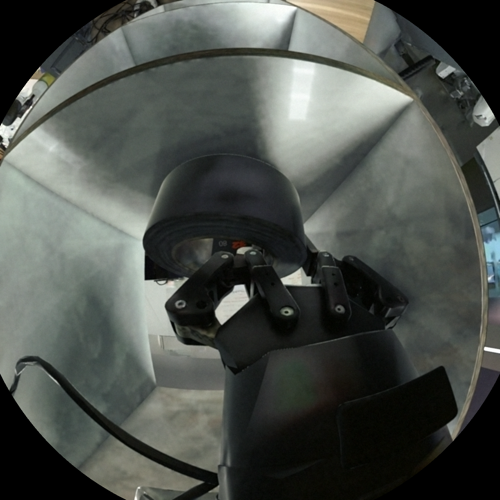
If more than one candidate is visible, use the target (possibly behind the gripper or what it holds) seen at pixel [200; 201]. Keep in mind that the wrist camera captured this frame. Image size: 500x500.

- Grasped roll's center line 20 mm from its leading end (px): (226, 230)
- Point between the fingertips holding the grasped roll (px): (279, 241)
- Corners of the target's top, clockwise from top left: (3, 158), (415, 98), (296, 232), (145, 242)
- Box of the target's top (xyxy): [3, 98, 415, 242]
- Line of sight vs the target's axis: 64°
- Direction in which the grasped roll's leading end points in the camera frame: [0.02, -0.90, 0.44]
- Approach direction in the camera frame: [-0.07, -0.98, 0.19]
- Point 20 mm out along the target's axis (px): (199, 219)
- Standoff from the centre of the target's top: 22.7 mm
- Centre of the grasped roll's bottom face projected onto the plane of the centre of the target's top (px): (227, 189)
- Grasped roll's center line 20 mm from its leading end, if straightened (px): (229, 232)
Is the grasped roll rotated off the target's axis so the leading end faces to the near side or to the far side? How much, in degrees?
14° to the far side
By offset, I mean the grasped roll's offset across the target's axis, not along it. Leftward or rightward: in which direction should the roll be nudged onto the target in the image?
Leftward
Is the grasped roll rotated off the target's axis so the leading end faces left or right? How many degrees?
8° right
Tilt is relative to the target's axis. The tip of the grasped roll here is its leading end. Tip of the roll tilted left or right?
Right
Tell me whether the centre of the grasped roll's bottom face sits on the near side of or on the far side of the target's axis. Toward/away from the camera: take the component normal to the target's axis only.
Near side
